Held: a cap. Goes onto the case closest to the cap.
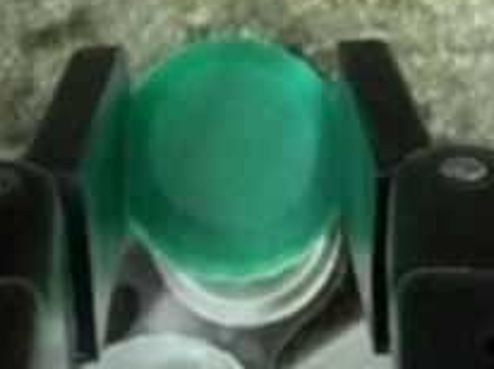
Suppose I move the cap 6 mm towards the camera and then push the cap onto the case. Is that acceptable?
No. Swing the cap's top 4° left and 5° away from the camera, pivoting on its bottom. Then make that move, and slide it straight on.
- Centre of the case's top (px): [242, 211]
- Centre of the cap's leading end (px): [231, 161]
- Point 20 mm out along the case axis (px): [228, 163]
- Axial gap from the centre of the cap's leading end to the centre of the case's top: 4 mm
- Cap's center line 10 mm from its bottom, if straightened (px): [224, 135]
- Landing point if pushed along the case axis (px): [234, 170]
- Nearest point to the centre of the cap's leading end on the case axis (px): [239, 202]
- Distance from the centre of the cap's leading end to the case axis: 6 mm
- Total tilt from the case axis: 7°
